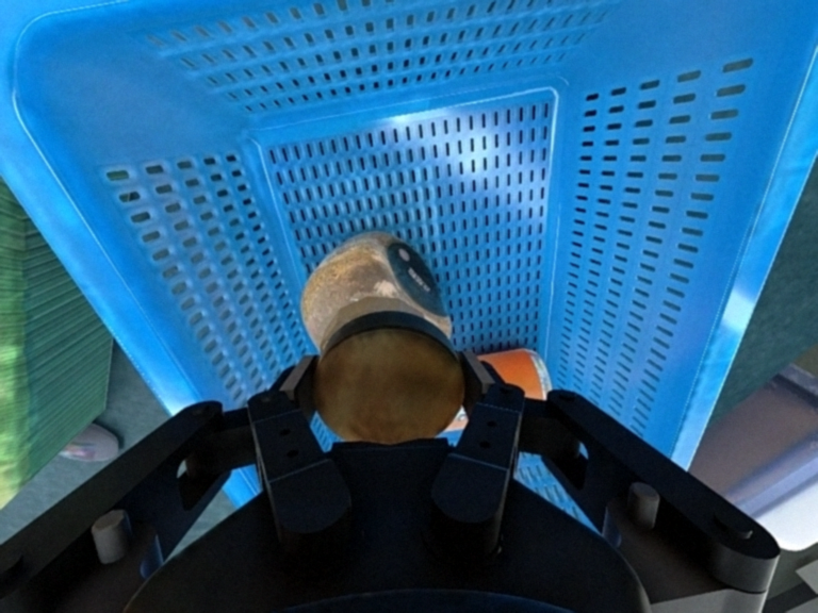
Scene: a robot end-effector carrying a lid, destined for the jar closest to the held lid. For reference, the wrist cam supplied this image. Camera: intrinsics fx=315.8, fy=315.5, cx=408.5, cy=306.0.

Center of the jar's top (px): (378, 361)
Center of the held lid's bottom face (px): (389, 372)
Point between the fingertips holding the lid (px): (389, 372)
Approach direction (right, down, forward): [-0.07, -0.46, 0.88]
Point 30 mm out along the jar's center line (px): (378, 405)
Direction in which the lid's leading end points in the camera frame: [-0.06, -0.39, 0.92]
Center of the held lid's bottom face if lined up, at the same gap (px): (378, 371)
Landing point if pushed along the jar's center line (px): (389, 362)
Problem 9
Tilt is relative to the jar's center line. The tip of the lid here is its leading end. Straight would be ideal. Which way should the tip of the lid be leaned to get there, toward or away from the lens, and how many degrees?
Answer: Toward the lens, 5°
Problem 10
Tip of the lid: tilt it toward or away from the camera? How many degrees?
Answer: Toward, 5°
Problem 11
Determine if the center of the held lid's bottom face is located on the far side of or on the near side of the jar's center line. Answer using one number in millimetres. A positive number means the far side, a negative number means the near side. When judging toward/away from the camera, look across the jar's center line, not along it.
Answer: +0.9
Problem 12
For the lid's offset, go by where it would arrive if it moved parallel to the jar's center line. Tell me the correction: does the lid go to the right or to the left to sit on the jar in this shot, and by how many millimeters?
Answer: To the left, 5.1 millimeters
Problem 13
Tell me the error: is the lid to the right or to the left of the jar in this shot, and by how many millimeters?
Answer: To the right, 5.1 millimeters
